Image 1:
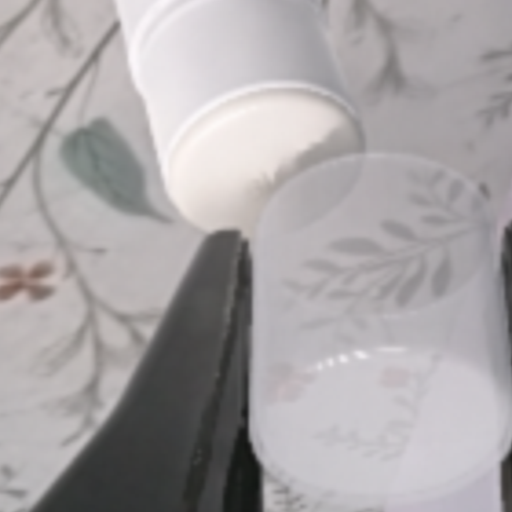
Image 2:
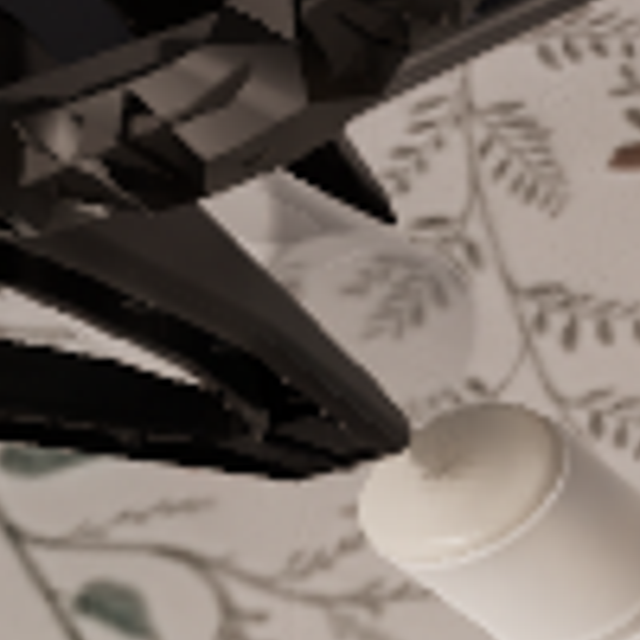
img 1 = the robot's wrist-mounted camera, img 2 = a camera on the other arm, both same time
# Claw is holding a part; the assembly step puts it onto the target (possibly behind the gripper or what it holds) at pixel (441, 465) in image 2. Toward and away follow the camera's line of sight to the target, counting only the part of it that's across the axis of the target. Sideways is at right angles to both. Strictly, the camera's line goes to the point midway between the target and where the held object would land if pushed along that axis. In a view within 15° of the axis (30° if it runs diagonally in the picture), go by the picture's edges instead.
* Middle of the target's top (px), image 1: [273, 185]
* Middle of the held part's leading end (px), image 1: [376, 239]
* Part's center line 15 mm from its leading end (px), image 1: [380, 350]
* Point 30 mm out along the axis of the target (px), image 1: [342, 403]
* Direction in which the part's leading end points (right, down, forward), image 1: [-0.04, -0.65, 0.76]
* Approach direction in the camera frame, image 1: [-0.29, -0.66, 0.69]
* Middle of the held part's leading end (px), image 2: [370, 348]
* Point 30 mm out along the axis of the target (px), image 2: [211, 290]
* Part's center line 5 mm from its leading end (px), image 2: [331, 328]
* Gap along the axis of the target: 11.1 mm
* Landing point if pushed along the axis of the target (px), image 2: [449, 410]
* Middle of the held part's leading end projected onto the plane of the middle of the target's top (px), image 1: [349, 168]
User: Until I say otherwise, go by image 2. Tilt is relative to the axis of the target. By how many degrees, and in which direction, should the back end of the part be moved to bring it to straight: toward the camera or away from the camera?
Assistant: 10°, away from the camera
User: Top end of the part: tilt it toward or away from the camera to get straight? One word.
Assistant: away
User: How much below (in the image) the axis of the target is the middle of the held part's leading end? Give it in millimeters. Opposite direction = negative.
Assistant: -5.4
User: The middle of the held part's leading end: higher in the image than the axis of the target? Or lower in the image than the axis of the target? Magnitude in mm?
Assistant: 5.4 mm higher
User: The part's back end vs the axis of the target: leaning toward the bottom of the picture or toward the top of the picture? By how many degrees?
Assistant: 11 deg down
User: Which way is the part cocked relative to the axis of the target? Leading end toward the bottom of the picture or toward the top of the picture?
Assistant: Up
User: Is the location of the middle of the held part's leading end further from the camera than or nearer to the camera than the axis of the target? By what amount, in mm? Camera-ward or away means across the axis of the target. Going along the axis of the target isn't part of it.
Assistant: 7.0 mm further
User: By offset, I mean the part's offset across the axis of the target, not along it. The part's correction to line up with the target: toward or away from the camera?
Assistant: Toward
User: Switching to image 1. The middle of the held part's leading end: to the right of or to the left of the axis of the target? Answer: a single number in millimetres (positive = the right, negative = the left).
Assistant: 8.7
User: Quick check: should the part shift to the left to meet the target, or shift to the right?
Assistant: It should shift to the left.
